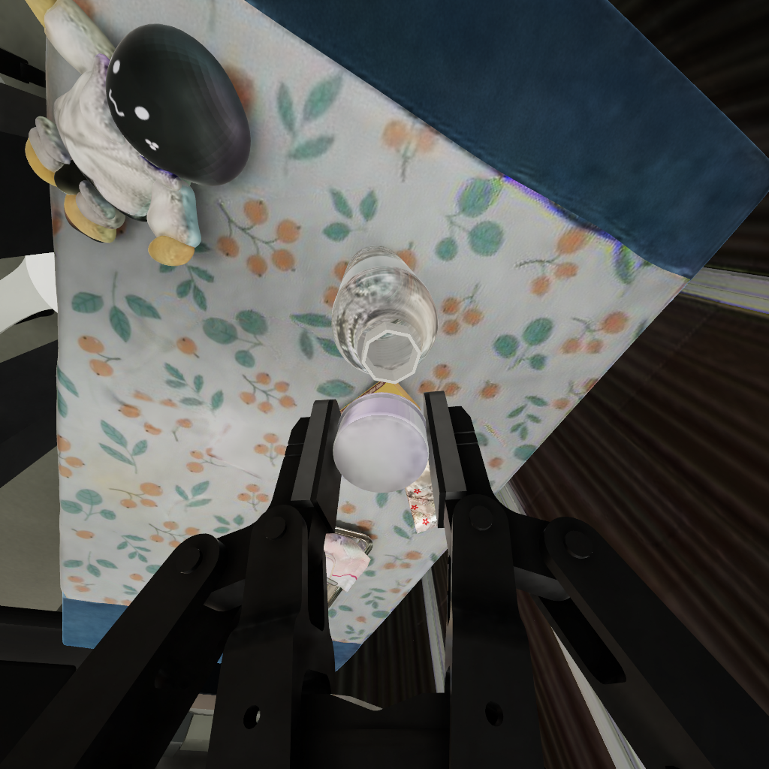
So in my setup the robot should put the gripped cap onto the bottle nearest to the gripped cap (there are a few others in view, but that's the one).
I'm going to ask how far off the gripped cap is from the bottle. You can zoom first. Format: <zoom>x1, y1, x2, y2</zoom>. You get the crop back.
<zoom>280, 300, 470, 490</zoom>
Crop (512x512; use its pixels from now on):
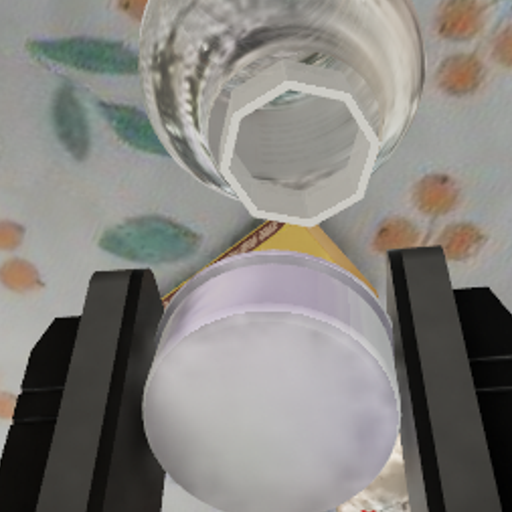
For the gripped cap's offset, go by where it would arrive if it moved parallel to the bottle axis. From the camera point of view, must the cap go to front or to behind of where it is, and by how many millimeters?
To front, 12 mm
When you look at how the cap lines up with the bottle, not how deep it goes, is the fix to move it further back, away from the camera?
No
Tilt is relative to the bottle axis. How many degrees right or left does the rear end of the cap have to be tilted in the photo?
4° right.
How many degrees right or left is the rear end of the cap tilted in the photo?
4° left.
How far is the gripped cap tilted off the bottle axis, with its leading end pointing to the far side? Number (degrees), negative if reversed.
6
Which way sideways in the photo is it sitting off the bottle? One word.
left
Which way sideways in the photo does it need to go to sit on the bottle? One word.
right
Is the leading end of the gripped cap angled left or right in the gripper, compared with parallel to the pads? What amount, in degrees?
0°
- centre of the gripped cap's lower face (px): (276, 359)
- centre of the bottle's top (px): (299, 157)
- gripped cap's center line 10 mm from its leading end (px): (272, 404)
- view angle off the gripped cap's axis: 32°
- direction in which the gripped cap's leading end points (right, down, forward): [0.03, -0.40, 0.92]
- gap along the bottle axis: 35 mm
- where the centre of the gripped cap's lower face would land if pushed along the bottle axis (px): (264, 228)
